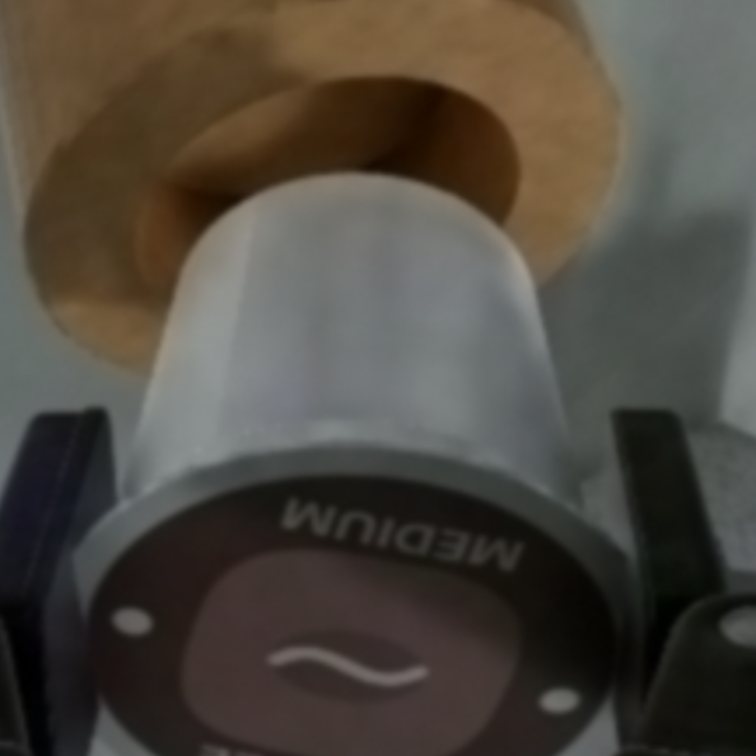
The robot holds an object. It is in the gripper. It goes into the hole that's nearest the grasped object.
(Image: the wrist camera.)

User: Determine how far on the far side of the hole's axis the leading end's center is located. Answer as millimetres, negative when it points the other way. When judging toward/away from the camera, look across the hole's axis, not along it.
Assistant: 0
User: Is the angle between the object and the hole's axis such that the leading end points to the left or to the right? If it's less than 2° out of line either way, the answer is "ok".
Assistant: right
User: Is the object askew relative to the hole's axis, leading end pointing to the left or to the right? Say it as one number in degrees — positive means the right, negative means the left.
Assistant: 11.4
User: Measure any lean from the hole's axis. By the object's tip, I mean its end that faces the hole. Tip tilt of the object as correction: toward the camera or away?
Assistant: As correction, the tip should be tilted 14.7° toward the camera.
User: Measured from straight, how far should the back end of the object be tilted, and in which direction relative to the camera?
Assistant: 14.7°, away from the camera
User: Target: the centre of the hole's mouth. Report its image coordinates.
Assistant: [329, 215]
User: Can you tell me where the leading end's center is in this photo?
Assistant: [354, 313]
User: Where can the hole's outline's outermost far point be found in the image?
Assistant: [361, 322]
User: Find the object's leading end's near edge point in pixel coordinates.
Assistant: [322, 171]
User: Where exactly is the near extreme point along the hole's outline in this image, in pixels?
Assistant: [292, 89]
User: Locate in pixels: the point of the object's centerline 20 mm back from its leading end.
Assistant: [352, 456]
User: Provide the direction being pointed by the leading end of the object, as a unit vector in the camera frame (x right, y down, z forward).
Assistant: [0.05, -0.65, 0.75]
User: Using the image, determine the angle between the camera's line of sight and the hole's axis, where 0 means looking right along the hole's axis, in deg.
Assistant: 52.1
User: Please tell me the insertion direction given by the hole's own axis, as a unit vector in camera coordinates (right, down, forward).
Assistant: [-0.20, -0.78, 0.60]
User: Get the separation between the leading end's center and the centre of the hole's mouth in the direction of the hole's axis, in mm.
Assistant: 13
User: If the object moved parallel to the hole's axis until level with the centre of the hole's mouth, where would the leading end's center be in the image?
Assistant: [325, 214]
